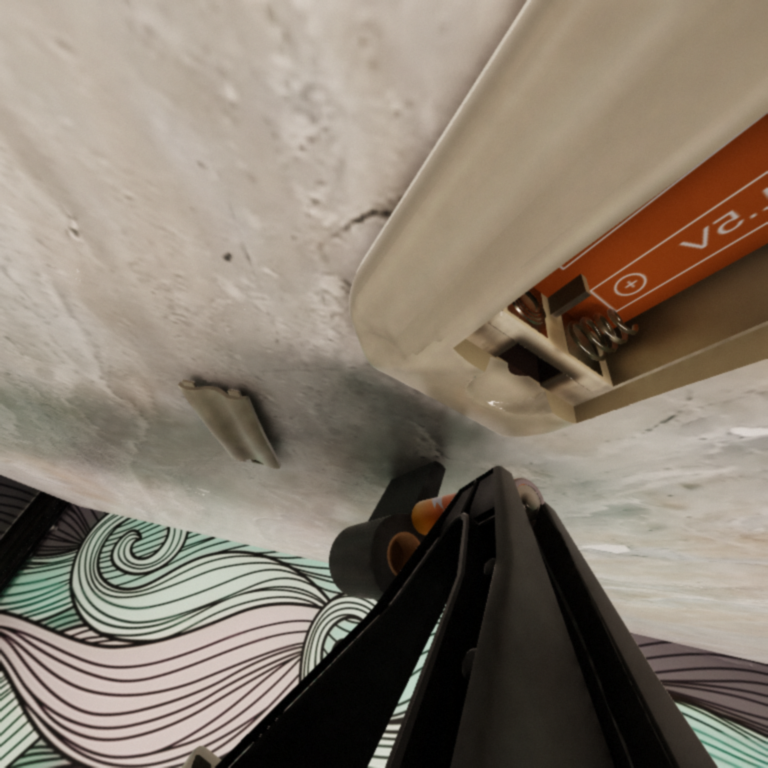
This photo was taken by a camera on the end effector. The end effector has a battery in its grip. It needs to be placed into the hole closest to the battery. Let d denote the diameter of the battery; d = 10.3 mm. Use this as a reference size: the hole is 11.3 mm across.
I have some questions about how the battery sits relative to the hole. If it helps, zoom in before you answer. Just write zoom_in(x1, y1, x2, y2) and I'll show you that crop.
zoom_in(330, 460, 500, 630)
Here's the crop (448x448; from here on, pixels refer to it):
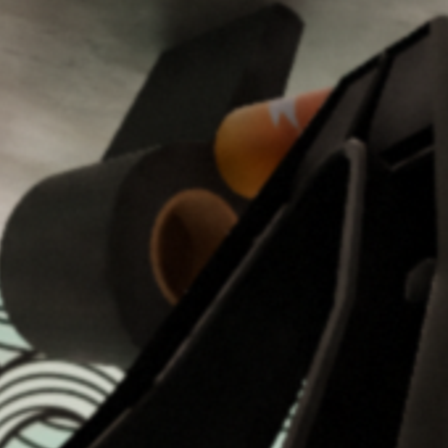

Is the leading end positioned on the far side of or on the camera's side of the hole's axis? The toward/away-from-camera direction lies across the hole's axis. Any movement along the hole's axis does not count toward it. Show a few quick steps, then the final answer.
Leading end at (249, 152), hole at (200, 251)
Gap along the axis ≈ 1.0 mm
Pushed straight in, it lands at (244, 153)
Its miss has a component of 59.5 px away from the camera
Scale that way ≈ 7.03 px/mm
Offset = 59.5 / 7.03 = 8.5 mm
Final answer: far side

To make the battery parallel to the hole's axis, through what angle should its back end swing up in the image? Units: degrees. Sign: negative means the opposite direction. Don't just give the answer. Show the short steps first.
Leading end at (249, 152)
10 mm back along its center line: (294, 145)
If it were straight, that would be at (300, 140)
The difference has a component of 4.0 px down in the image
At about 9.68 px/mm, that's 4.0 / 9.68 = 0.4 mm
Its back end leans asin(0.4 / 10) = 2° that way, so its leading end points up in the image
Final answer: 2

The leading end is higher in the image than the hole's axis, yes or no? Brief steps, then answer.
Leading end at (249, 152), hole at (200, 251)
Gap along the axis ≈ 1.0 mm
Pushed straight in, it lands at (244, 153)
Its miss has a component of 89.2 px up in the image
Scale that way ≈ 9.43 px/mm
Offset = 89.2 / 9.43 = 9.5 mm
Final answer: yes

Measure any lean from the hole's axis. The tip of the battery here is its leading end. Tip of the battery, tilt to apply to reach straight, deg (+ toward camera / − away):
6°

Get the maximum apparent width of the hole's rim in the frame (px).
113 px

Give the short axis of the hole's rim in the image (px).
84 px

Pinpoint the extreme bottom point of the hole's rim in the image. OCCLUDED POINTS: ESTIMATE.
(209, 308)

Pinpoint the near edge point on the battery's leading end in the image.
(212, 157)

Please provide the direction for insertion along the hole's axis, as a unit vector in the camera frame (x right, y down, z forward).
[-0.49, 0.44, 0.75]
